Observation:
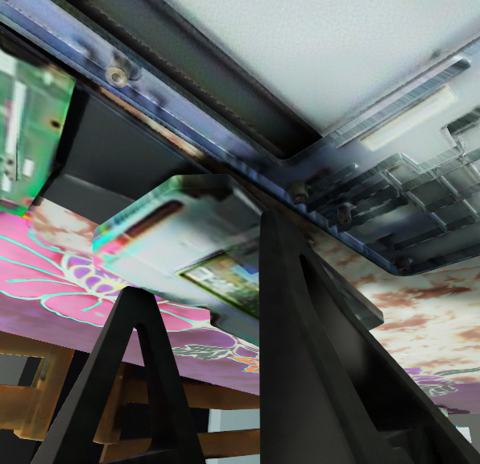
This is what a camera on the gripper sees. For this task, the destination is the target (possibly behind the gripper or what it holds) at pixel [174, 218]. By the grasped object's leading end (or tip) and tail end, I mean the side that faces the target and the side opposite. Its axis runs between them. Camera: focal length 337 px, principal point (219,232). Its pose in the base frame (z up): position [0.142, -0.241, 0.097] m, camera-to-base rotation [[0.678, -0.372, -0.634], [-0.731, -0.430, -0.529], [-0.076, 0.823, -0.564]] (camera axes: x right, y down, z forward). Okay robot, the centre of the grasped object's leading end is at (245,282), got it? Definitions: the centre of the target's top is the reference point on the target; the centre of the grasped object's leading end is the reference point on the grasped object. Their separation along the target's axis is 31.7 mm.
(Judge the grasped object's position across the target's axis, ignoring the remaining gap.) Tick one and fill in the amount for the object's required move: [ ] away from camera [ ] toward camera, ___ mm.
Away from camera, 5.3 mm
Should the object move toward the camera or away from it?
away
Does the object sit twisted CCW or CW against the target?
It sits twisted 3.6° CW.
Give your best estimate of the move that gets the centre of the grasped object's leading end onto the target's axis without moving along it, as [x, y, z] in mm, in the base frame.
[-24.7, 23.4, 0.0]
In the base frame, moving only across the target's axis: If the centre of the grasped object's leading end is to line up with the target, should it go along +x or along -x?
-x
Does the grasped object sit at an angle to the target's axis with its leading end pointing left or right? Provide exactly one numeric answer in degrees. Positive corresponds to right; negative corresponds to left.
1.4
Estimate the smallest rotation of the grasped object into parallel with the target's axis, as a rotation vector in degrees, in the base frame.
[4, -3, 0]
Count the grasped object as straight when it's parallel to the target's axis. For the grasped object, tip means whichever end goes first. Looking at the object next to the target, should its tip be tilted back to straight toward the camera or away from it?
Its tip should be tilted back toward the camera.
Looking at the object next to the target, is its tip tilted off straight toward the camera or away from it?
Its tip is tilted off away from the camera.
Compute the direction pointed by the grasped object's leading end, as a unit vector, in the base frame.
[-0.04, -0.07, -1.00]
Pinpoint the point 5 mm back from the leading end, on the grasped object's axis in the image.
(244,293)
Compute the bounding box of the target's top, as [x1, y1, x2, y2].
[40, 98, 302, 282]
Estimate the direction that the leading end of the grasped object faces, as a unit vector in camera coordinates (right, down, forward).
[0.09, -0.78, 0.62]
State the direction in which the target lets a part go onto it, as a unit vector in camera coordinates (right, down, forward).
[0.08, -0.82, 0.56]
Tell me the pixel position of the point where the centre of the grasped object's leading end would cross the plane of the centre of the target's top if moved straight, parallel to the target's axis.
(247,220)
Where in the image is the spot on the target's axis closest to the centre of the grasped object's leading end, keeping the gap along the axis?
(163,279)
